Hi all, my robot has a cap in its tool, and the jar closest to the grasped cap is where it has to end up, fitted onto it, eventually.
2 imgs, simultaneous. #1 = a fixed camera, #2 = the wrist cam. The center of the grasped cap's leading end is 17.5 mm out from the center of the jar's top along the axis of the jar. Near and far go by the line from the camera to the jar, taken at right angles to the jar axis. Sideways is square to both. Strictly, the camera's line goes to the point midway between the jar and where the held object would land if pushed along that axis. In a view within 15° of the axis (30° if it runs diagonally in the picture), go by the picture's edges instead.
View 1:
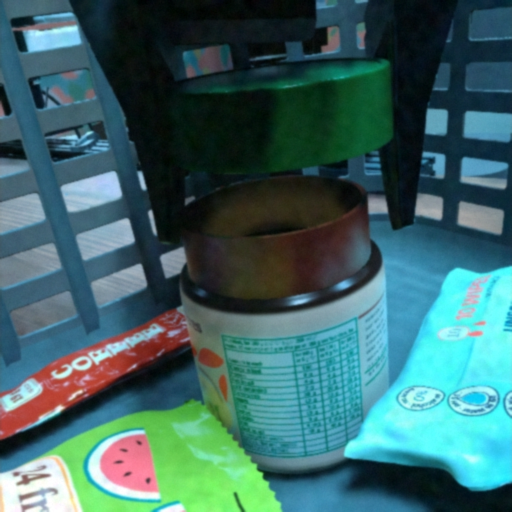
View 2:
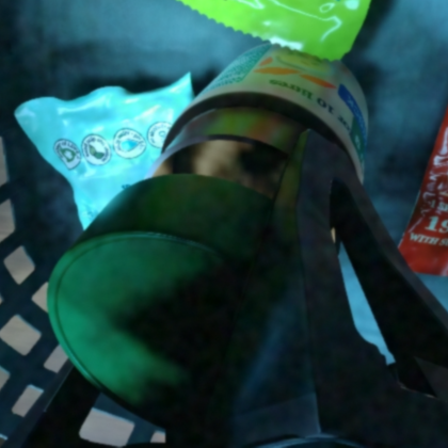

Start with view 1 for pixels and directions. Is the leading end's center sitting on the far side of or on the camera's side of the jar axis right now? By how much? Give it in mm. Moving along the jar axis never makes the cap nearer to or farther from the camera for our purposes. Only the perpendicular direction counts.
Far side, 2.9 mm
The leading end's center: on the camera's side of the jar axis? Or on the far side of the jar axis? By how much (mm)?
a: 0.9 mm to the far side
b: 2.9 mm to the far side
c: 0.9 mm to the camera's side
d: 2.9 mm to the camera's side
b
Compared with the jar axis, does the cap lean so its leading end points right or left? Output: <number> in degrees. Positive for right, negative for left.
-1
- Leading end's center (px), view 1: (279, 143)
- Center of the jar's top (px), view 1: (271, 202)
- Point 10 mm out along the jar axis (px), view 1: (267, 171)
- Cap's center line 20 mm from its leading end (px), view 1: (273, 75)
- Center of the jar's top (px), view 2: (236, 227)
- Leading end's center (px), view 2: (212, 285)
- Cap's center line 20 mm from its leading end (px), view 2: (181, 349)
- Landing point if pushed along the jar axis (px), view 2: (232, 242)
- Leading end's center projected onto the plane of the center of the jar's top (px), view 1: (286, 197)
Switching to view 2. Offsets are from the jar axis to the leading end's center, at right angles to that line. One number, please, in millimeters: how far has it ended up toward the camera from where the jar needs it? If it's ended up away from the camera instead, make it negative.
-5.5 mm
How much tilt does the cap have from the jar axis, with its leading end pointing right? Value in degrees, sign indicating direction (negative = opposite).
0
